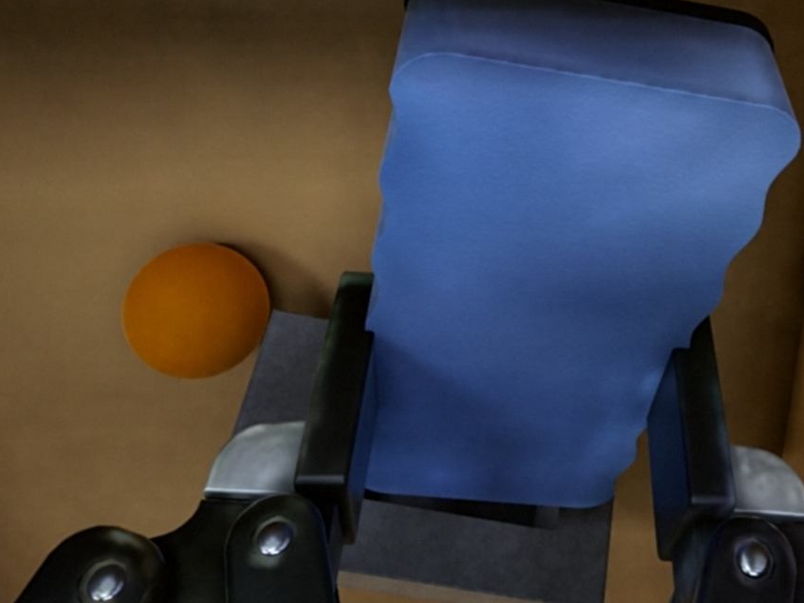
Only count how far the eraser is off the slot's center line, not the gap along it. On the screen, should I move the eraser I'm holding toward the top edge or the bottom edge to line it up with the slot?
top
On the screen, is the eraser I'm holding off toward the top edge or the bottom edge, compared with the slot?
bottom
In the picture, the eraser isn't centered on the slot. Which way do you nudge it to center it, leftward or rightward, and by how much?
Leftward, 3 mm
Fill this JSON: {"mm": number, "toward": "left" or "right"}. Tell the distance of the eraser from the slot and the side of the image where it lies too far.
{"mm": 3, "toward": "right"}
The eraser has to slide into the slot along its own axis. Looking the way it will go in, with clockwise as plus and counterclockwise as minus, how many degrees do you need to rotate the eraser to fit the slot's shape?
+5°
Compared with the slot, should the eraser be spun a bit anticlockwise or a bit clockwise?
clockwise
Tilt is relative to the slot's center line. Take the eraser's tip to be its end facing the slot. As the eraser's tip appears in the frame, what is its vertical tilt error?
Tip tilted down
